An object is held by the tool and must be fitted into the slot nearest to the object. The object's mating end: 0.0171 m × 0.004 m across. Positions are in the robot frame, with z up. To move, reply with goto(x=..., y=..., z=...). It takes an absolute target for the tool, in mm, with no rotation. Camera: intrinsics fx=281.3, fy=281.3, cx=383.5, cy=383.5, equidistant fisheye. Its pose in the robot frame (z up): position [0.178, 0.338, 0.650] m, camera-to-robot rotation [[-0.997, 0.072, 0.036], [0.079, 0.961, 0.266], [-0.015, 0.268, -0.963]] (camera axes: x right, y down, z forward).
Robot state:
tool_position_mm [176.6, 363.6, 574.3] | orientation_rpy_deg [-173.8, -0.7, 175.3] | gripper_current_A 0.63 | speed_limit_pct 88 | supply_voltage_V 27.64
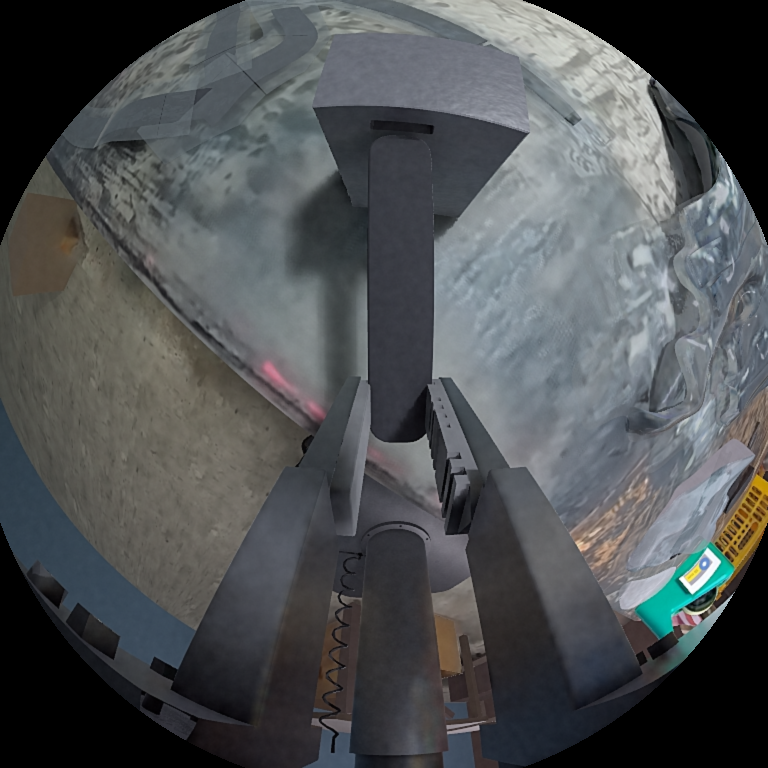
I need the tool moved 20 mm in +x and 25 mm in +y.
goto(x=196.6, y=388.6, z=574.3)
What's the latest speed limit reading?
88%
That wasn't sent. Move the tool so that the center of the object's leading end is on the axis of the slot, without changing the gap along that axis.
goto(x=176.3, y=363.7, z=576.2)
